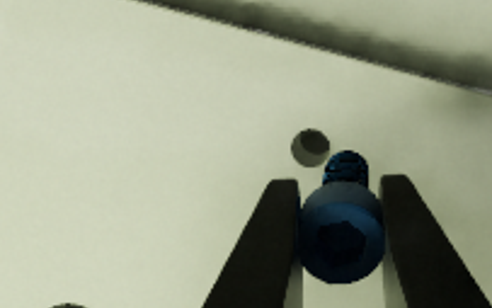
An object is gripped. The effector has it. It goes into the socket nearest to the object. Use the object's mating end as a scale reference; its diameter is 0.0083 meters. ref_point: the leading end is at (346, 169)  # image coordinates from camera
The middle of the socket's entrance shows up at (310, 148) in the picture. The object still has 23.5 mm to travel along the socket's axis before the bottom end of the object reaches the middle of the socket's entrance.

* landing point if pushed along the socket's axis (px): (351, 145)
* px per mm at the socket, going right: 4.3
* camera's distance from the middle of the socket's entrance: 12.8 cm

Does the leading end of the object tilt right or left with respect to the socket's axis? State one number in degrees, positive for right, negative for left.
-0.8
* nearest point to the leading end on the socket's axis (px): (296, 173)
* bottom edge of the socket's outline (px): (311, 167)
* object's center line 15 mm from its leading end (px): (343, 204)
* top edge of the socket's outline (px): (310, 129)

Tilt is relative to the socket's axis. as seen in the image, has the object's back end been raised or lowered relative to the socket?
it's been lowered.
